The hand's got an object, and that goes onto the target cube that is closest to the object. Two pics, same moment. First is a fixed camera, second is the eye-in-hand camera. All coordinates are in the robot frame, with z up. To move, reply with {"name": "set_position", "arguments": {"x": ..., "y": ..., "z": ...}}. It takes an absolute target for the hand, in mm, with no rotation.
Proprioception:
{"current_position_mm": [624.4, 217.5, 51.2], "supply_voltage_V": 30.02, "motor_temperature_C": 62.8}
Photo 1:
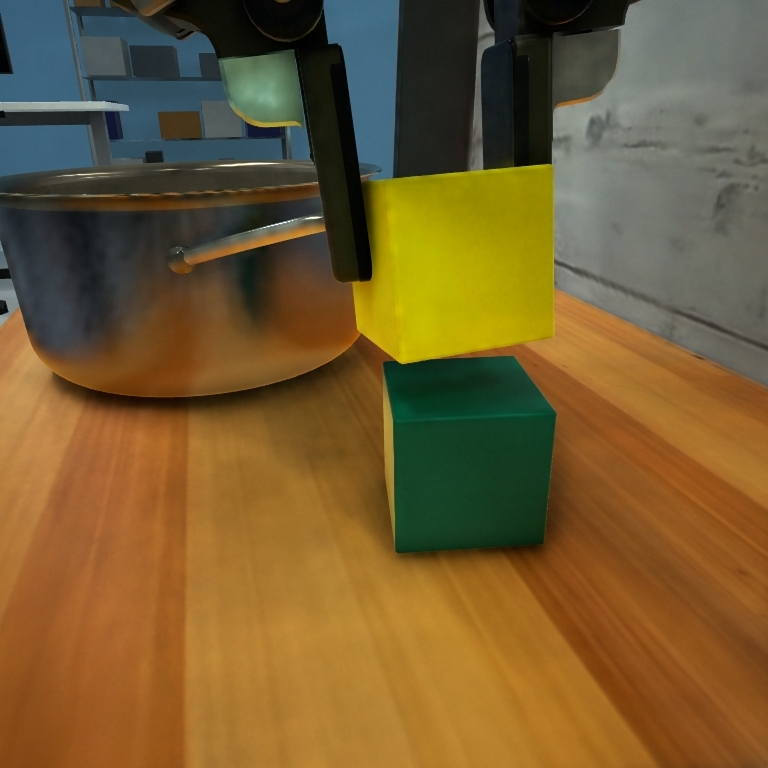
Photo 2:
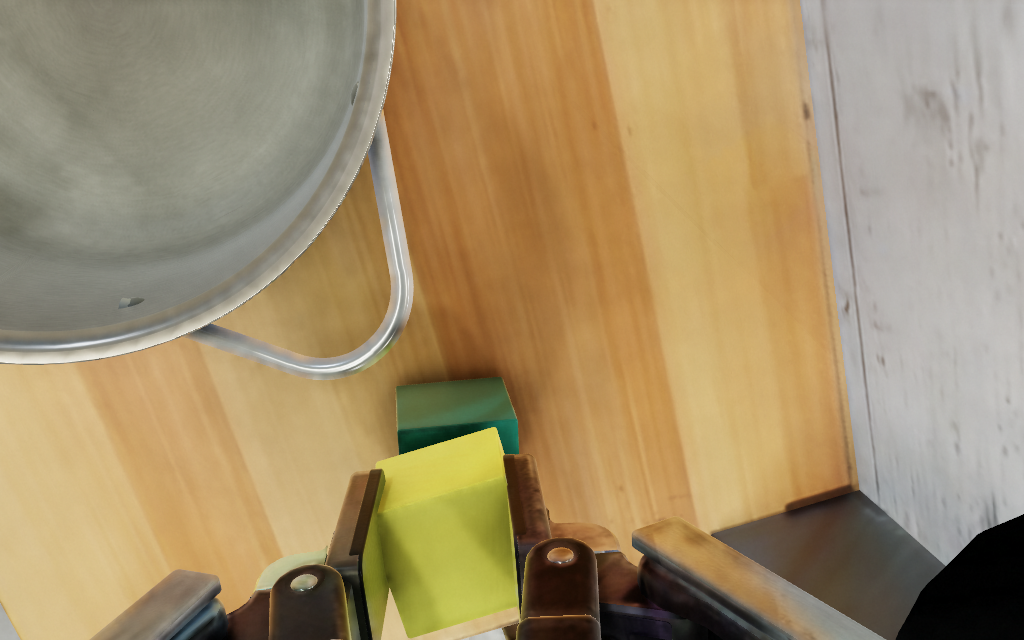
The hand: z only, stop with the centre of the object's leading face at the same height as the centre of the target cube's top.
{"name": "set_position", "arguments": {"x": 624.4, "y": 217.5, "z": 41.2}}
